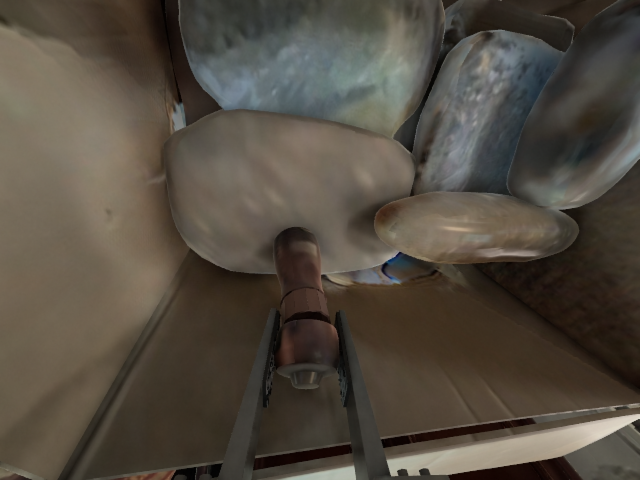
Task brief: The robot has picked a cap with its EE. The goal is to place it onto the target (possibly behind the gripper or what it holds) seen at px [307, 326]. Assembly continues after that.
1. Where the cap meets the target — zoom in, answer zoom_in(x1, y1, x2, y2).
zoom_in(220, 290, 360, 430)
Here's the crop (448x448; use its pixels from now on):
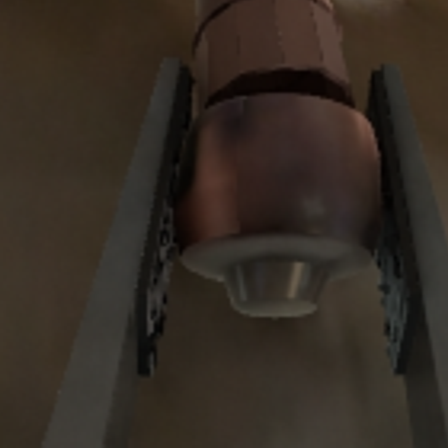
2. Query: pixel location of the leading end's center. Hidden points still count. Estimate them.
(280, 135)
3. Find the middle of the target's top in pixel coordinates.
(279, 118)
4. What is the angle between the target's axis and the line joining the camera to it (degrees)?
54°
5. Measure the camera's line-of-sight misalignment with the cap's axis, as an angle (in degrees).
68°
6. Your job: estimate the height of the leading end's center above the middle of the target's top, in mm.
6 mm
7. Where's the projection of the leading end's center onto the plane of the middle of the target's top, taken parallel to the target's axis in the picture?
(277, 111)
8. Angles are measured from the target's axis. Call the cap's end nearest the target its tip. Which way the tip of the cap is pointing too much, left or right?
It points too much to the right.
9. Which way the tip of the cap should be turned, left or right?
It should be turned to the left.
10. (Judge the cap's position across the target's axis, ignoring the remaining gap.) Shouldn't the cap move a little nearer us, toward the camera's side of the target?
No
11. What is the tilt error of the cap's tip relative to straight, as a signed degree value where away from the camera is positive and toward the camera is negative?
-12°
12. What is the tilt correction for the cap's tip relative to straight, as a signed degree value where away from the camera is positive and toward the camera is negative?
+12°
